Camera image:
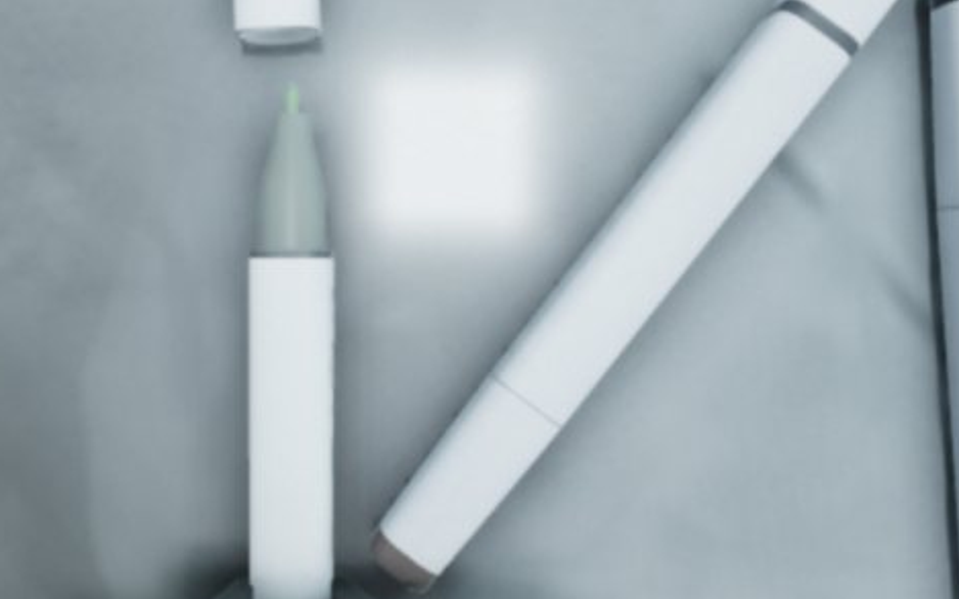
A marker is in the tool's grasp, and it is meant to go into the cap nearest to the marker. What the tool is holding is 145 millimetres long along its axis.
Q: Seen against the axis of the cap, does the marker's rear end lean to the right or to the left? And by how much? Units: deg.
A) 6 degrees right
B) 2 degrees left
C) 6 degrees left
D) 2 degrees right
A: B
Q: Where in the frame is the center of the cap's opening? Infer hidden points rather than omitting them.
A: (278, 37)
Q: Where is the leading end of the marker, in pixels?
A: (292, 80)
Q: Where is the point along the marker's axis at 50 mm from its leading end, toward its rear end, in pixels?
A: (292, 366)
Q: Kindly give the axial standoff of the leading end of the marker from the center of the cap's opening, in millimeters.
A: 7.6 mm
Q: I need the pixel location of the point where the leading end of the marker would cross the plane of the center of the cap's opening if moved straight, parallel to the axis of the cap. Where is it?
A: (290, 36)
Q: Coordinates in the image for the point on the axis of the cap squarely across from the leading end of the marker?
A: (280, 81)
